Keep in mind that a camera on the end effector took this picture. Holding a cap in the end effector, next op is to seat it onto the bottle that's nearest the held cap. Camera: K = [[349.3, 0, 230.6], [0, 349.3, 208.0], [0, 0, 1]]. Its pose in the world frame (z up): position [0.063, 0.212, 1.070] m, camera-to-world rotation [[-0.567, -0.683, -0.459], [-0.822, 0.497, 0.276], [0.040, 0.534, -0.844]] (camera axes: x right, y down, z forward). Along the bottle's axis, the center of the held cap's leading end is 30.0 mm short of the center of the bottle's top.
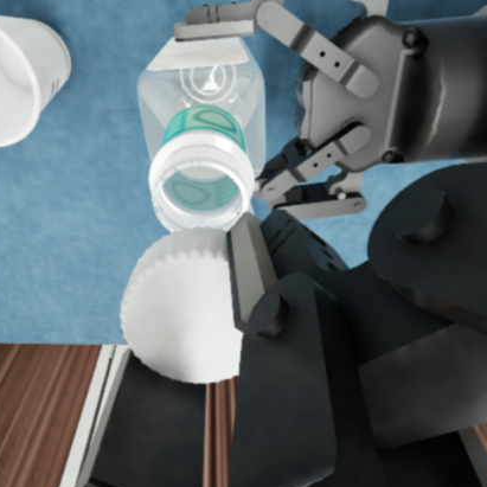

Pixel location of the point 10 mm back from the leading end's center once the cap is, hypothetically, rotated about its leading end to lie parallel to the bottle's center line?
x=201, y=321
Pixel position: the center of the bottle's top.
x=200, y=204
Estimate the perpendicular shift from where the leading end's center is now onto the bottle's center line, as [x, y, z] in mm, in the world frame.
[7.2, -3.6, 0.0]
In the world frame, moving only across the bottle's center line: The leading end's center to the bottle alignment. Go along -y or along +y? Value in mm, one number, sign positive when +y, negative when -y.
-3.6
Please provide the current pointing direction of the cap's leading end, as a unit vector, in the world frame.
[-0.19, 0.13, -0.97]
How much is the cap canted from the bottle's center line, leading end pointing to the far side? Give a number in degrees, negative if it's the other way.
13
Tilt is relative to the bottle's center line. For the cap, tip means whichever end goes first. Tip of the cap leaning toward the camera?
No
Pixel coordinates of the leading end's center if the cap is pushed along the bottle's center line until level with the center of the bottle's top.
x=205, y=224
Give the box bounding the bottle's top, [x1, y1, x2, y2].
[153, 161, 247, 241]
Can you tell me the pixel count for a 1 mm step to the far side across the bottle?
2.6
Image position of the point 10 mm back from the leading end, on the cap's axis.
x=201, y=313
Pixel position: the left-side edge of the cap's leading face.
x=131, y=287
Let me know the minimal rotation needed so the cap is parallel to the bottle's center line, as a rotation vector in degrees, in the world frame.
[-8, -11, 0]
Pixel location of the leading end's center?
x=202, y=290
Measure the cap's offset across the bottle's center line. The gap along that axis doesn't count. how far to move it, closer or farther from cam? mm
closer, 7.8 mm
